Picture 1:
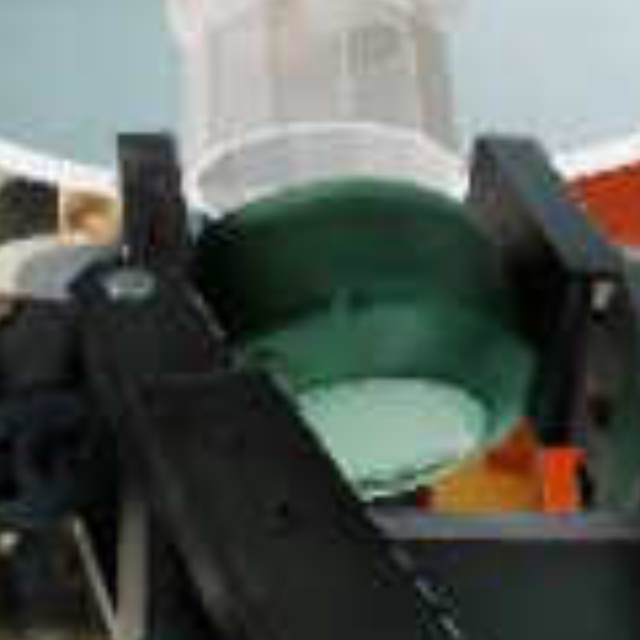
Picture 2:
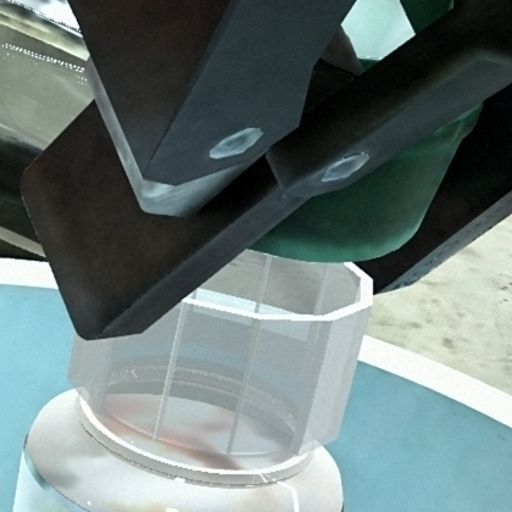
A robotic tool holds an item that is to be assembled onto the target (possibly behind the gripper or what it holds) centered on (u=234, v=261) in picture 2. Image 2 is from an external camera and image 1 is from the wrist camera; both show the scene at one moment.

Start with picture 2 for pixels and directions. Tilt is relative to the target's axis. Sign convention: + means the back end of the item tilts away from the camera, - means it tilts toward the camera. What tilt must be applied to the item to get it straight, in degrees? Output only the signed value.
+14
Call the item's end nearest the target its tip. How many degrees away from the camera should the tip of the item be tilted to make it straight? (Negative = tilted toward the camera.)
-14°
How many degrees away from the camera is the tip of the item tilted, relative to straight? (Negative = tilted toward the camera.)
14°
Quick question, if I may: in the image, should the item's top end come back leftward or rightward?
It should come back 8° leftward.
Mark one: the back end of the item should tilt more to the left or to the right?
left
